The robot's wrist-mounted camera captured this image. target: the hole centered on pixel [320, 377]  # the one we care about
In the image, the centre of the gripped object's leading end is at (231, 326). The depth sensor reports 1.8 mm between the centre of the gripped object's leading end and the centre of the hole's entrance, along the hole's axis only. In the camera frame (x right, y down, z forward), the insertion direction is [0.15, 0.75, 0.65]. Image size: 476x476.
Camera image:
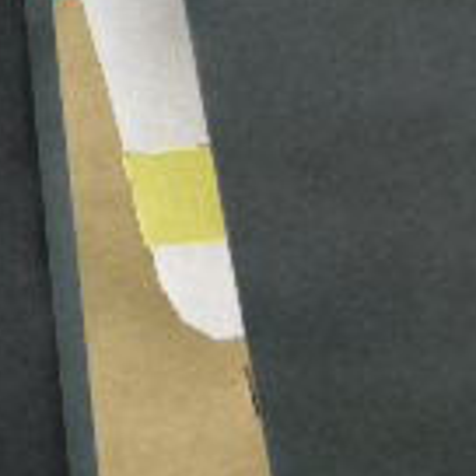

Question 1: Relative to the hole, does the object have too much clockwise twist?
Yes.

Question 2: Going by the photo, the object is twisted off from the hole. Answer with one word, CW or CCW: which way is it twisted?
CW

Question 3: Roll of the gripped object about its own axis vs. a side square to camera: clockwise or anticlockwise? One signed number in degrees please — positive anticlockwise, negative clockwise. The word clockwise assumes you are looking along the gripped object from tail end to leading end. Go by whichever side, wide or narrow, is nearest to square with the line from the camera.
-12

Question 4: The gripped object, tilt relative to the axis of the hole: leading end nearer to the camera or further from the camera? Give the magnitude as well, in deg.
nearer, 3 deg

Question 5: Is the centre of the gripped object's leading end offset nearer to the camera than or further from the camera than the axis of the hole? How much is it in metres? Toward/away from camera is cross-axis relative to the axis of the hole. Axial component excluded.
further, 0.0053 m

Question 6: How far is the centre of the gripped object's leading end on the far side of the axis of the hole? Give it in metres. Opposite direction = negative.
0.0053

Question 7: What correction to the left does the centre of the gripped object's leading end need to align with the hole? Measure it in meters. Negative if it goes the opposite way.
-0.0053

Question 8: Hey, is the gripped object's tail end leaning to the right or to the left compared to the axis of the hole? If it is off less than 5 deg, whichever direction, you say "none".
none
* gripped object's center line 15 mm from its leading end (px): (194, 178)
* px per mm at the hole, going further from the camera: 11.0
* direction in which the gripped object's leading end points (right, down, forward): [0.14, 0.79, 0.60]
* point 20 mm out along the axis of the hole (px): (275, 190)
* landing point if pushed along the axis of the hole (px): (236, 342)
